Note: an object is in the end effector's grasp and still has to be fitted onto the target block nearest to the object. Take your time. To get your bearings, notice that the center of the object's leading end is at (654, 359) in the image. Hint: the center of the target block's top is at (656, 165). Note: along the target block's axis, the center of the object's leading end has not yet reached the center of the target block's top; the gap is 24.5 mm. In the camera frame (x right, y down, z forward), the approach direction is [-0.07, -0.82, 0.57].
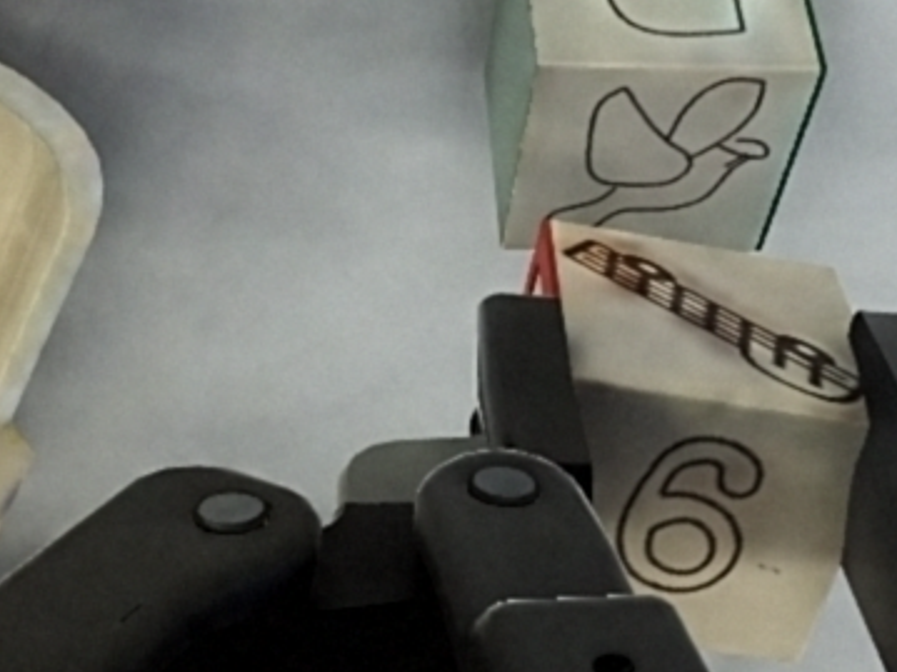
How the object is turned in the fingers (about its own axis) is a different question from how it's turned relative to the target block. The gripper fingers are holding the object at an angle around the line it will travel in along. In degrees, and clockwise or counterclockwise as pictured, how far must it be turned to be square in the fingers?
7 degrees, counterclockwise
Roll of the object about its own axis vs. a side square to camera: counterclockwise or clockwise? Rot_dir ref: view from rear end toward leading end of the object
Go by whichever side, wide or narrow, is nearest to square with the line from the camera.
clockwise
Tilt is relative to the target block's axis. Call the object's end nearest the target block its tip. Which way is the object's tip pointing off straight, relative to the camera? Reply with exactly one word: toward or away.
away
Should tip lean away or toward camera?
toward
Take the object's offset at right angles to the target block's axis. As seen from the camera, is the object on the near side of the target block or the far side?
far
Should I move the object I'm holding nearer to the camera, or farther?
I should move it nearer.
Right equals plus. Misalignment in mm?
-4 mm
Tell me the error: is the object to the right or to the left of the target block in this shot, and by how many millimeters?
To the left, 4 millimeters
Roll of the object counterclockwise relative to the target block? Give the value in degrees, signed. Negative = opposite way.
-6
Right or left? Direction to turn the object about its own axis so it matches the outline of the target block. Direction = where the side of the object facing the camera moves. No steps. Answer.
left
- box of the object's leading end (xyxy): [482, 215, 837, 488]
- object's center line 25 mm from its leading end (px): (679, 505)
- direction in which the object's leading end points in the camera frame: [0.00, -0.58, 0.81]
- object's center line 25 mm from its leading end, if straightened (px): (689, 563)
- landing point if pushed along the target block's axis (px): (624, 186)
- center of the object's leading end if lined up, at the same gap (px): (688, 339)
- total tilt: 20°
